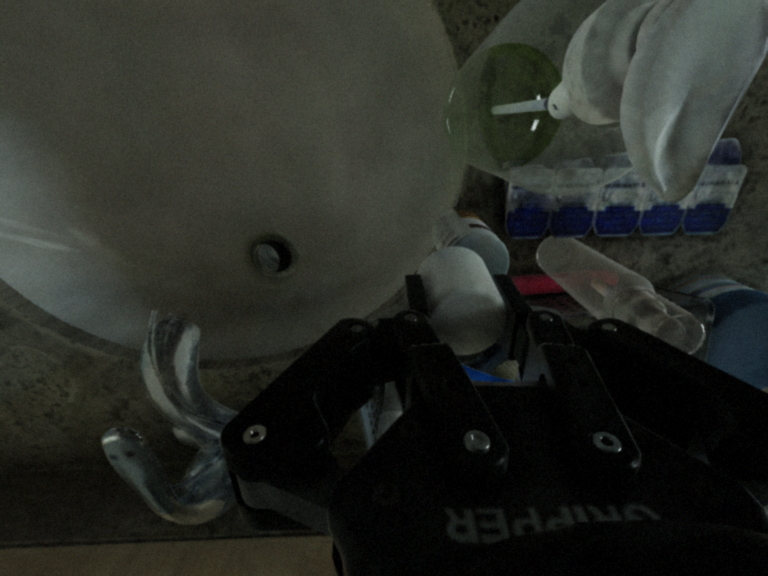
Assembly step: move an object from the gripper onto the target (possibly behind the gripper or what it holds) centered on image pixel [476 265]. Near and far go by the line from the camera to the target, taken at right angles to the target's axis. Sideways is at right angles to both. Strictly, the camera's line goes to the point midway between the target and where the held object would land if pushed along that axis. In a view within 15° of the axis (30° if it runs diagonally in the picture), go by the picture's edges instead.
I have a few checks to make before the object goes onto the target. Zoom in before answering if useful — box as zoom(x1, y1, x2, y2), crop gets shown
zoom(390, 180, 590, 380)
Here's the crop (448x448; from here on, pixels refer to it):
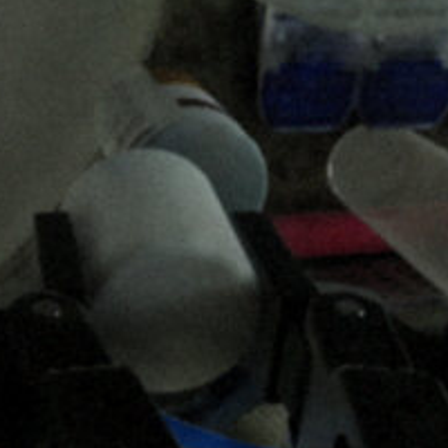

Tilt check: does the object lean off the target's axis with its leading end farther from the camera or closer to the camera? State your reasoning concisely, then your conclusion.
Leading end at (137, 220)
30 mm back along its center line: (159, 293)
If it were straight, that would be at (156, 277)
The difference has a component of 15.6 px farther from the camera
At about 4.82 px/mm, that's 15.6 / 4.82 = 3.2 mm
Its tail end leans asin(3.2 / 30) = 6° that way, so its leading end points closer to the camera
So: closer
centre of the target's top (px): (193, 190)
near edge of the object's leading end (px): (105, 155)
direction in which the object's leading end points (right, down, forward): [0.02, -0.48, 0.88]
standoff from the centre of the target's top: 15.7 mm
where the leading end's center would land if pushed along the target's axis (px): (129, 197)
